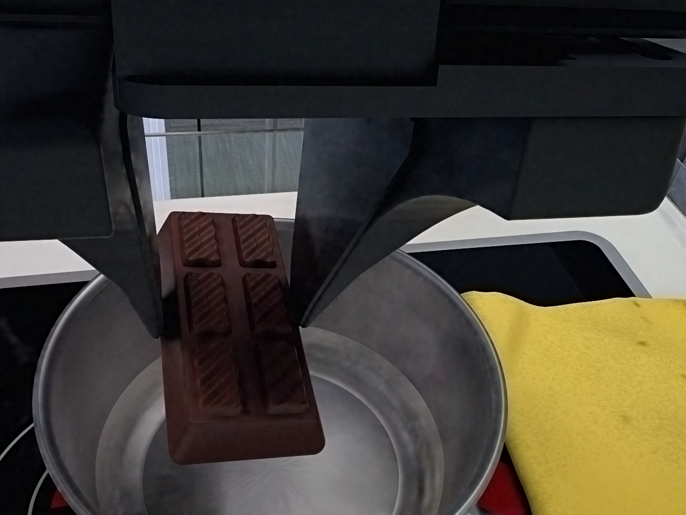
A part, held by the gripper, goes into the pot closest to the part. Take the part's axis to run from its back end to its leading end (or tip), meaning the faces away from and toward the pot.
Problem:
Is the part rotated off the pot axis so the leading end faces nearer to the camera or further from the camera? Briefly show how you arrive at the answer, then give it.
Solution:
If it were straight, the part would be seen about 44° from end-on
It's seen about 41° from end-on
Its back end leans 44 - 41 = 3° nearer to the camera, so its leading end points further from the camera
Answer: Further
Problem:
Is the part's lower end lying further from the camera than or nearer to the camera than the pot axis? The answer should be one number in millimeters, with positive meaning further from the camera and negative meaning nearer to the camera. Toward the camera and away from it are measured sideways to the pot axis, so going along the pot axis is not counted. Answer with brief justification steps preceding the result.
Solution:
Leading end at (231, 335), pot at (277, 361)
Gap along the axis ≈ 7.9 mm
Pushed straight in, it lands at (231, 357)
Its miss has a component of 4.5 px further from the camera
Scale that way ≈ 2.94 px/mm
Offset = 4.5 / 2.94 = 1.5 mm
Answer: 1.5
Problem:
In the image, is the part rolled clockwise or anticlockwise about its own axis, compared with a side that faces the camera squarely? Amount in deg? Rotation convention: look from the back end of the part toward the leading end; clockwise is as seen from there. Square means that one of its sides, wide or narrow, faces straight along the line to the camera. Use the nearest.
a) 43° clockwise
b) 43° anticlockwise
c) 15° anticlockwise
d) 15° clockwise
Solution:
c
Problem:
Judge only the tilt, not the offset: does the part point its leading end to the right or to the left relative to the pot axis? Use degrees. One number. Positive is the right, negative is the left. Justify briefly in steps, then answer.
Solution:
Leading end at (231, 335)
10 mm back along its center line: (236, 308)
If it were straight, that would be at (230, 306)
The difference has a component of 5.6 px to the right
At about 4.2 px/mm, that's 5.6 / 4.2 = 1.3 mm
Its back end leans asin(1.3 / 10) = 7° that way, so its leading end points to the left
Answer: -7
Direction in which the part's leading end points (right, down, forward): [-0.22, 0.72, 0.66]
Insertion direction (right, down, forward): [-0.08, 0.76, 0.64]
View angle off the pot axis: 42°
